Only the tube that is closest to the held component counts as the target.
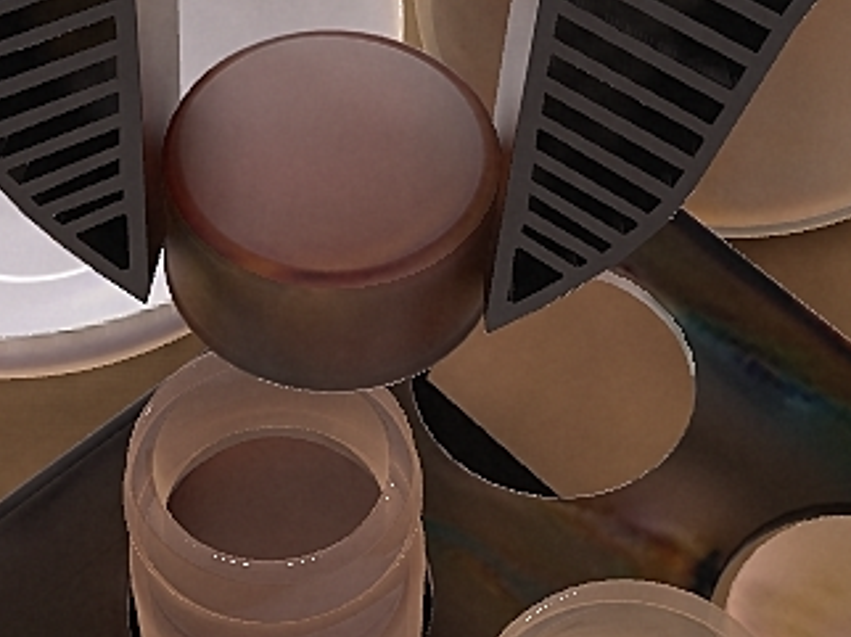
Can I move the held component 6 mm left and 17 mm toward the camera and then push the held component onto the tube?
Yes. It's already straight, so go ahead.
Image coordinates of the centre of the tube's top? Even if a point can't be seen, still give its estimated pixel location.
[271, 452]
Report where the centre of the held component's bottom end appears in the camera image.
[331, 256]
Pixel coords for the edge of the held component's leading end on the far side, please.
[325, 128]
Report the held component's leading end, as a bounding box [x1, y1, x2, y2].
[163, 128, 497, 395]
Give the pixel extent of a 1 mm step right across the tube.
11.1
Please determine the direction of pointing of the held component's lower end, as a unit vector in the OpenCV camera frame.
[-0.05, 0.54, 0.84]
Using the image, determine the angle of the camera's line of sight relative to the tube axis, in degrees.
32°
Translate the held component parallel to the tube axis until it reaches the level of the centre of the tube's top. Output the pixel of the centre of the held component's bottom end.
[332, 294]
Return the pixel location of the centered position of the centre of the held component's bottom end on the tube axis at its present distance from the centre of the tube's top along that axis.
[269, 416]
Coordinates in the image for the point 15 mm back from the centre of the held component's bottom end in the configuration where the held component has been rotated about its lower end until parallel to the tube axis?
[330, 152]
